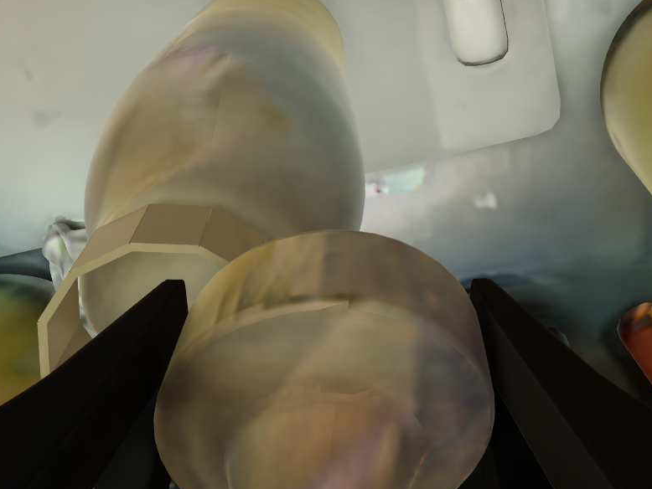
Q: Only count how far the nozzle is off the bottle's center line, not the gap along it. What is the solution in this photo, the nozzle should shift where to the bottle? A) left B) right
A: A
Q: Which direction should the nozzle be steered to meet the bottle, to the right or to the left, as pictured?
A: It should be steered to the left.
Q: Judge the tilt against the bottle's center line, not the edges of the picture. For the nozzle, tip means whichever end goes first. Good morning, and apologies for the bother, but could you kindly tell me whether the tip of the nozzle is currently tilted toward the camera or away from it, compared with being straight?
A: Toward
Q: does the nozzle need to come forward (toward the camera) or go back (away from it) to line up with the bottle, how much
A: back, 8.5 mm
